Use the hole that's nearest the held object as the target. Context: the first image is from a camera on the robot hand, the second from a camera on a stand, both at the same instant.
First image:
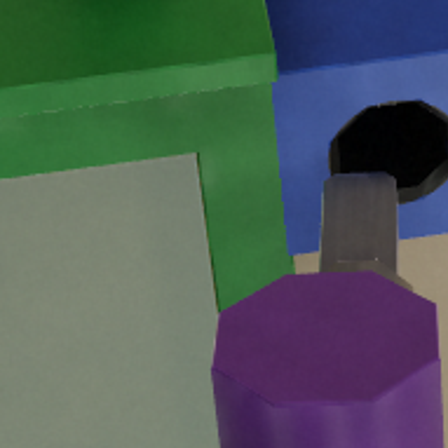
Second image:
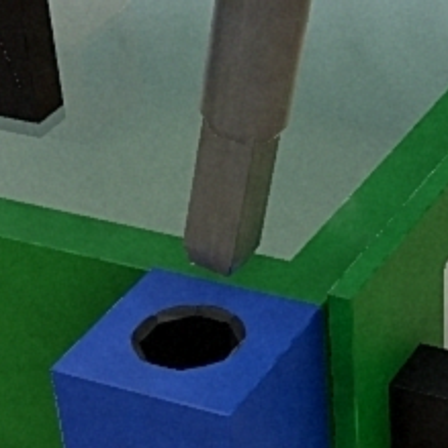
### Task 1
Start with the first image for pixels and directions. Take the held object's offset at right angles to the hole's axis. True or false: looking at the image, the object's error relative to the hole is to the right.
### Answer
False
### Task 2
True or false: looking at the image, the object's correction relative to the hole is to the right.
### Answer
True
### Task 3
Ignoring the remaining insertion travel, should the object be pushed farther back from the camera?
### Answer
Yes.
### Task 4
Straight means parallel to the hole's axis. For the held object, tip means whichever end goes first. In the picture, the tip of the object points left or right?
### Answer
right
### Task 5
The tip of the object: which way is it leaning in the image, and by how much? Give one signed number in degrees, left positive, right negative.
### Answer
-7°
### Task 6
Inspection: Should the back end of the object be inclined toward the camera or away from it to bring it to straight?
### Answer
The back end should be inclined 12° away from the camera.
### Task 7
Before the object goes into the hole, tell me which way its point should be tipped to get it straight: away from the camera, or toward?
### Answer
Toward
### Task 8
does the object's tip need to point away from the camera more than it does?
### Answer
no
